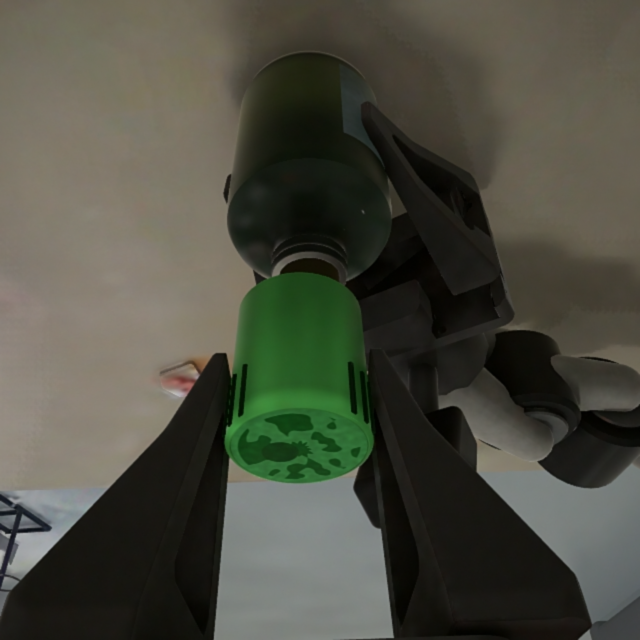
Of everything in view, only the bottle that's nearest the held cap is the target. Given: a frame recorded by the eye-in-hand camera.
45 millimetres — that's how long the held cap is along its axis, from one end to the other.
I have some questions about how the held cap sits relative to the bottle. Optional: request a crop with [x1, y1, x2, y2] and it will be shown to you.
[110, 120, 500, 510]
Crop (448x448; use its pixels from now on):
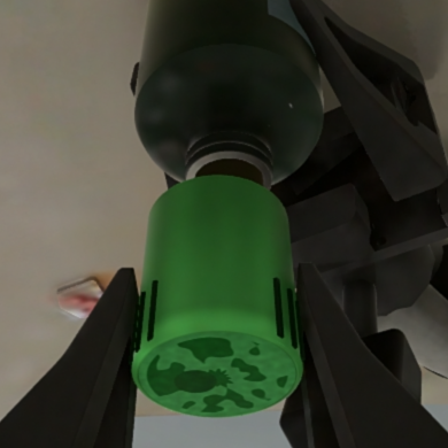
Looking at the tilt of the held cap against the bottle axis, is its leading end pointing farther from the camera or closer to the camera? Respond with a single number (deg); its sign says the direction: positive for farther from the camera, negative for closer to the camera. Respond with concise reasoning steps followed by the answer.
If it were straight, the held cap would be seen about 51° from end-on
It's seen about 46° from end-on
Its tail end leans 51 - 46 = 5° closer to the camera, so its leading end points farther from the camera
Answer: 5
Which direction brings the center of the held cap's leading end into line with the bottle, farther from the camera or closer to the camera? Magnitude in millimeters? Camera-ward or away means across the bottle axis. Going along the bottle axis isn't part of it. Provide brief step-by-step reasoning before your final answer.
Leading end at (218, 226), bottle at (229, 184)
Gap along the axis ≈ 23.4 mm
Pushed straight on, it lands at (219, 163)
Its miss has a component of 21.3 px closer to the camera
Scale that way ≈ 2.42 px/mm
Offset = 21.3 / 2.42 = 8.8 mm
Answer: farther, 8.8 mm
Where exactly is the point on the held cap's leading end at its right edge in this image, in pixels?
(288, 226)
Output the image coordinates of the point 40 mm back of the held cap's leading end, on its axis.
(217, 357)
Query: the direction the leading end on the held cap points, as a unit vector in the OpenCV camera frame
[-0.02, -0.72, 0.70]
